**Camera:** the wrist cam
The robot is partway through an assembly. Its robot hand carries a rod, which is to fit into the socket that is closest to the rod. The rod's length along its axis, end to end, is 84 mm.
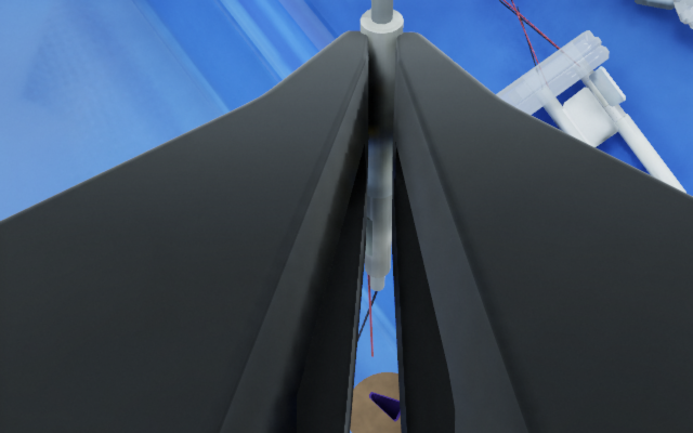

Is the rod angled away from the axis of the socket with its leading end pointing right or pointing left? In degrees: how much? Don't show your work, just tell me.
left, 11.2°
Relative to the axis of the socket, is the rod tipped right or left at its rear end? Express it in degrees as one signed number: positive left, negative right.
-11.2
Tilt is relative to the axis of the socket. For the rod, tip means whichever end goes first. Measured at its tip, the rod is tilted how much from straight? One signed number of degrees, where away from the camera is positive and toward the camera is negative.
+7.6°
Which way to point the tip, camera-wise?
Toward the camera.
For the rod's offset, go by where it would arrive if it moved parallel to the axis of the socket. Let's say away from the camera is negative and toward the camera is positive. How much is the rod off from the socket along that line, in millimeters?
-7 mm
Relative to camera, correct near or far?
Near
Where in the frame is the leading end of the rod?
[363, 352]
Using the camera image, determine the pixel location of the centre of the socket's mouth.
[383, 406]
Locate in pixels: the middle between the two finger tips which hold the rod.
[381, 77]
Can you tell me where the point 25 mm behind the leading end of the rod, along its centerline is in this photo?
[362, 279]
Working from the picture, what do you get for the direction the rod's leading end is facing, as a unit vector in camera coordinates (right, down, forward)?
[0.02, 0.64, 0.77]
